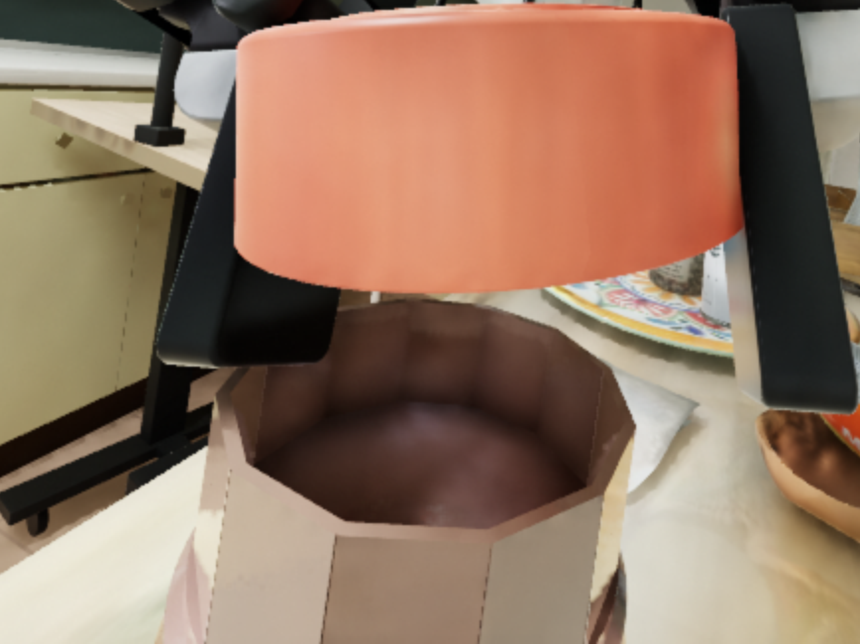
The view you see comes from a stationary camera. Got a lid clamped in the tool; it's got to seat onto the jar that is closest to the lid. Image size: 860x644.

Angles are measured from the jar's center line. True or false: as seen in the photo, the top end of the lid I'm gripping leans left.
True

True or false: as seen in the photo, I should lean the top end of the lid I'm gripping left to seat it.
False

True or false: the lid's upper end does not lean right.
true

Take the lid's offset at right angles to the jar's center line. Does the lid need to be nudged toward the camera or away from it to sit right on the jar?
Away from it

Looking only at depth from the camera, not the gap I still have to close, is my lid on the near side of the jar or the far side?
It's on the near side.

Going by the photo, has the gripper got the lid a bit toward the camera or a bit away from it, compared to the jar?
A bit toward the camera, 4 mm.

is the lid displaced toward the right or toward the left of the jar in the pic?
toward the right

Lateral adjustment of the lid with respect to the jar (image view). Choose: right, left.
Left

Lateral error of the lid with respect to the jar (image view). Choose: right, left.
Right
